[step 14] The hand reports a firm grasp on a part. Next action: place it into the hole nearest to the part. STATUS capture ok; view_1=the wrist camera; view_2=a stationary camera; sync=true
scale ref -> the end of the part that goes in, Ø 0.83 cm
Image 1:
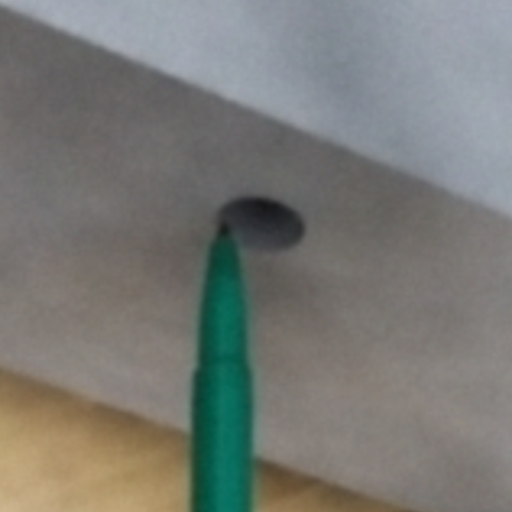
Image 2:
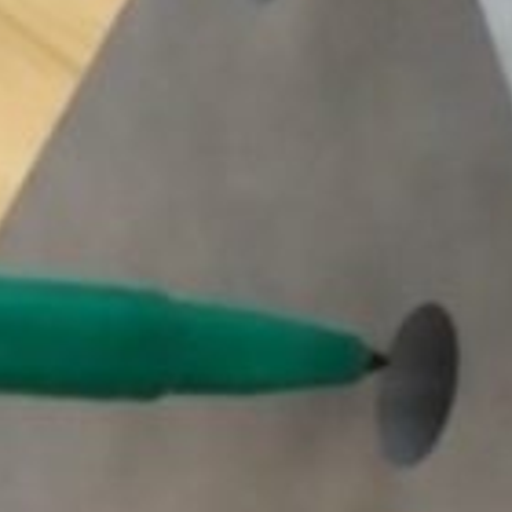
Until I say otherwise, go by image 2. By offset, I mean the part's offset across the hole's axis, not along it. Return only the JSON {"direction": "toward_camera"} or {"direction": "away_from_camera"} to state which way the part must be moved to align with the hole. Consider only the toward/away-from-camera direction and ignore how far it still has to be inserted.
{"direction": "toward_camera"}

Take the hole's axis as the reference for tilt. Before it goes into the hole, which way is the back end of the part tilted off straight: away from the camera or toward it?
The back end is tilted 11° toward the camera.

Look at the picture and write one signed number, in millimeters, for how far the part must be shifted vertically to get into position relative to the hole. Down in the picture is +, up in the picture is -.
+1.3 mm

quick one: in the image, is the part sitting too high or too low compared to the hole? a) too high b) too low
a

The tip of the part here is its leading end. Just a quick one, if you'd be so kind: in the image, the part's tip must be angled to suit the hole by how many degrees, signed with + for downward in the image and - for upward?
+6°
